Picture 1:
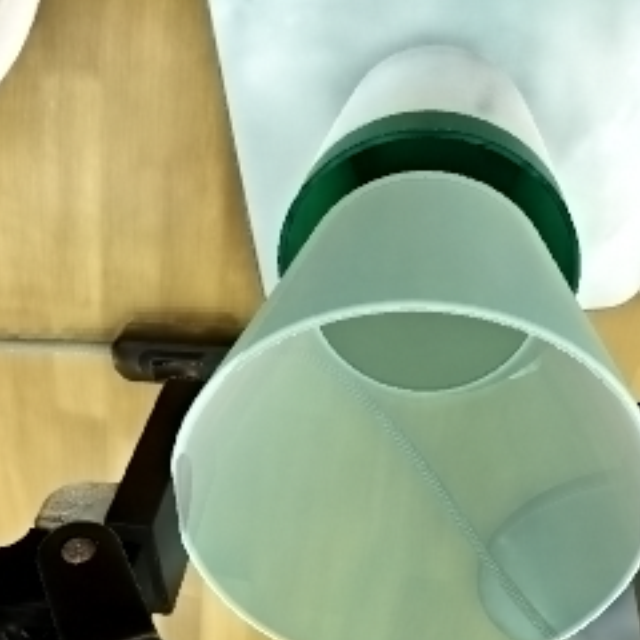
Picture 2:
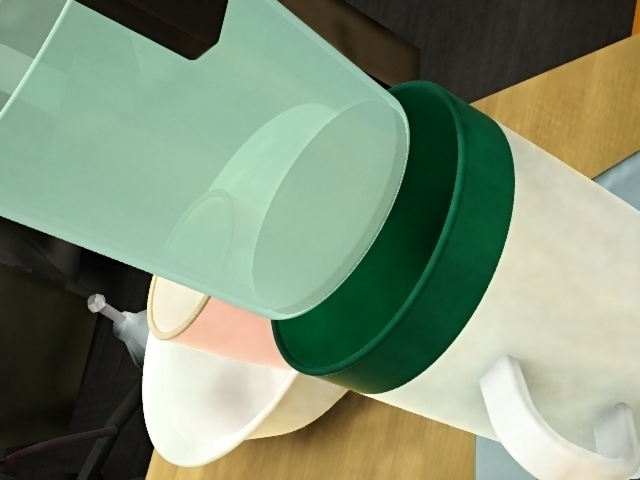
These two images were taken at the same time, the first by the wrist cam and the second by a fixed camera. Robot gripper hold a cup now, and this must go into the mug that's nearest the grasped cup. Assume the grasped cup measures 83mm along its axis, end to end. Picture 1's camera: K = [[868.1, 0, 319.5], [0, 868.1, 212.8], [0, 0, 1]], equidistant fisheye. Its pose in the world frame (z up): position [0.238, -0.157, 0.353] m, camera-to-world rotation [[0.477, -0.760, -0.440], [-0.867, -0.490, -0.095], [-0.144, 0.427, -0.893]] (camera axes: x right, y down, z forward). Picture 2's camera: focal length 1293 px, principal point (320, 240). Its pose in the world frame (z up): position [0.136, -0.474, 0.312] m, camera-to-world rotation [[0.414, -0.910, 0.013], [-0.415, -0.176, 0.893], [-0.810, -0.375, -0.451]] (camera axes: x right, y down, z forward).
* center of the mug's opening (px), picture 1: (428, 274)
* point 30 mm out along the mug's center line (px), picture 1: (423, 343)
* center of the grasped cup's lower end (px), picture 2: (330, 207)
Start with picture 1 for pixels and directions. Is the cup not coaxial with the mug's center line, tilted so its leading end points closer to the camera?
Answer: no
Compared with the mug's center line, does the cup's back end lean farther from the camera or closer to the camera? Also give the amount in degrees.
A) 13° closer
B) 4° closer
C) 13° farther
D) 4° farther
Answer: B
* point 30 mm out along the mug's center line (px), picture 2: (251, 173)
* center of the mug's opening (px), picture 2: (358, 224)
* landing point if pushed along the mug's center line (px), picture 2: (357, 220)
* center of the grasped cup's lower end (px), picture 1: (425, 287)
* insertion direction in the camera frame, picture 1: [0.14, -0.43, 0.89]
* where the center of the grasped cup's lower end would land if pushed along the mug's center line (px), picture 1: (427, 271)
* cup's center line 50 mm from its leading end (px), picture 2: (148, 102)
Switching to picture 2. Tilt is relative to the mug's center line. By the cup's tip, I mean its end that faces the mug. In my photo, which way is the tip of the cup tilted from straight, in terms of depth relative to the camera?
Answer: Toward the camera
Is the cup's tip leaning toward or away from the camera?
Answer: It's leaning toward the camera.
